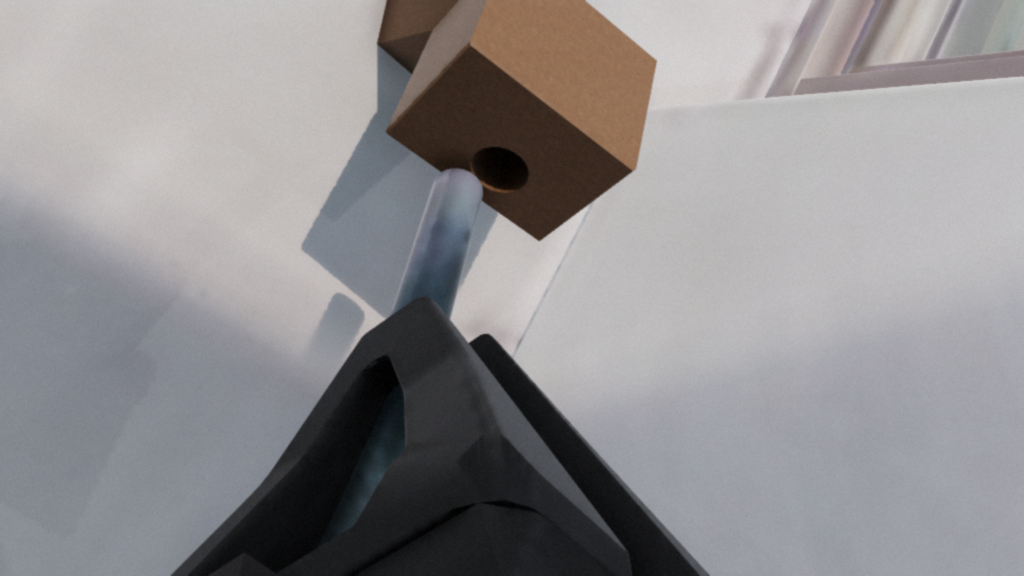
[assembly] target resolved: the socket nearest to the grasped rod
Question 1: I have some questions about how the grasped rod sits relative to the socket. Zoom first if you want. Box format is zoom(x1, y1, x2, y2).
zoom(330, 110, 580, 360)
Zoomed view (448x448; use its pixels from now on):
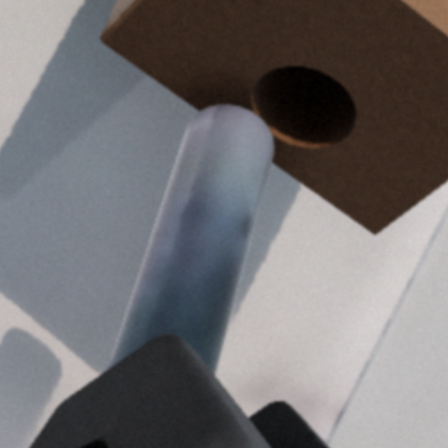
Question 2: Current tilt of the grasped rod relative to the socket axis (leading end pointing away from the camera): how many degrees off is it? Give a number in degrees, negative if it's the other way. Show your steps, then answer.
If it were straight, the grasped rod would be seen about 45° from end-on
It's seen about 40° from end-on
Its back end leans 45 - 40 = 5° closer to the camera, so its leading end points farther from the camera
=> 5
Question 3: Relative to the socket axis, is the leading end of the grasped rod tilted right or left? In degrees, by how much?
left, 2°
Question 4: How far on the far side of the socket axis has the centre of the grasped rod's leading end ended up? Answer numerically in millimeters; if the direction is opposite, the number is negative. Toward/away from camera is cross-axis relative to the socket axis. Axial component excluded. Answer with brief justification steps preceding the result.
Leading end at (231, 136), socket at (303, 107)
Gap along the axis ≈ 2.4 mm
Pushed straight in, it lands at (236, 122)
Its miss has a component of 36.2 px farther from the camera
Scale that way ≈ 6.38 px/mm
Offset = 36.2 / 6.38 = 5.7 mm
=> 5.7
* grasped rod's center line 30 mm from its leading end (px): (178, 318)
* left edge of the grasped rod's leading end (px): (188, 122)
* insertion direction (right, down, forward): [0.21, -0.74, 0.64]
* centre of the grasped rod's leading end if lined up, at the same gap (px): (298, 122)
